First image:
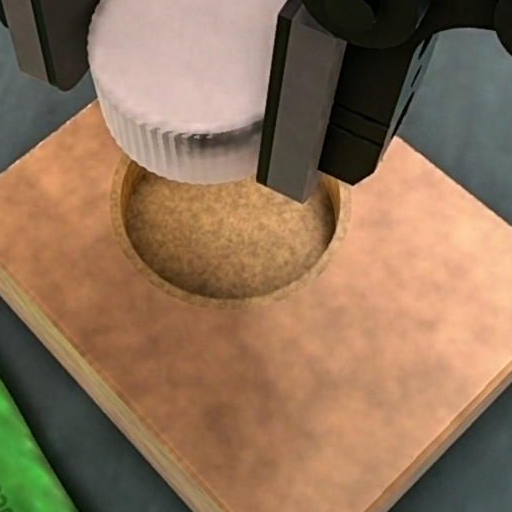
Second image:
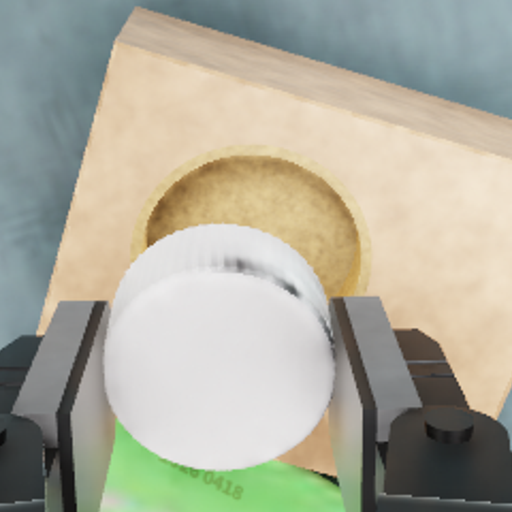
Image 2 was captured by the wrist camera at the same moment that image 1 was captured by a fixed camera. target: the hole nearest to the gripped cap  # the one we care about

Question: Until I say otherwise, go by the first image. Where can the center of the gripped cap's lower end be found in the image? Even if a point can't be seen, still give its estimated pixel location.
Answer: (207, 92)
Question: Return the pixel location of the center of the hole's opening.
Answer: (229, 196)
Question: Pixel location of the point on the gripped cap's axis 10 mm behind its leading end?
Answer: (204, 55)
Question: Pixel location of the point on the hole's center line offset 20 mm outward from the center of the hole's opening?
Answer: (228, 136)
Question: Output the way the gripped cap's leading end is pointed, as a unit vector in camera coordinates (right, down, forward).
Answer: [0.09, 0.43, 0.90]
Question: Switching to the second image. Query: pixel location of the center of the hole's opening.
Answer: (251, 260)
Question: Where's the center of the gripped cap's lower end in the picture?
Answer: (220, 318)
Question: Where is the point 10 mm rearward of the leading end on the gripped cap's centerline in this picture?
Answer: (220, 353)
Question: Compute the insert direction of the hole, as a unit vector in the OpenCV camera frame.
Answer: [0.01, -0.33, 0.94]
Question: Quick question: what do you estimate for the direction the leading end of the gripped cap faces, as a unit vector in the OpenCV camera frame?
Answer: [-0.01, -0.39, 0.92]
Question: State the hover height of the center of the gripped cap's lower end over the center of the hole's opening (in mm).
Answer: 26.7
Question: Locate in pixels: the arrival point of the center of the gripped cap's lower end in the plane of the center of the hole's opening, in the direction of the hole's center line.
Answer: (224, 250)
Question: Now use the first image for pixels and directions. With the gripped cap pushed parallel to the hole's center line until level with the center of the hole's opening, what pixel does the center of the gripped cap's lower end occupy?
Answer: (211, 178)
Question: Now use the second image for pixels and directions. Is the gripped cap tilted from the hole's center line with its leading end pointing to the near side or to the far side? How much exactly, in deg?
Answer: 3 degrees to the near side
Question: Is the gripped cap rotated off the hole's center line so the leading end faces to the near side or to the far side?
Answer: near side
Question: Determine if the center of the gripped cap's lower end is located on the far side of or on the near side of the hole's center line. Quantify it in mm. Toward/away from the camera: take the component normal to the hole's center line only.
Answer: 1.6 mm to the near side
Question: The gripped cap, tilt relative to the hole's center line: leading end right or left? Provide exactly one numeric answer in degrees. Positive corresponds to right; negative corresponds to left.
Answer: -1
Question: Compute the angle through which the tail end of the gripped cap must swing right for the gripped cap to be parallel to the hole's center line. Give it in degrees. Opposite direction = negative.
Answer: -1
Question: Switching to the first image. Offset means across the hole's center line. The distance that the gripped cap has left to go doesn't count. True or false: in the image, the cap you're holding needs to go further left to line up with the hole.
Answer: False
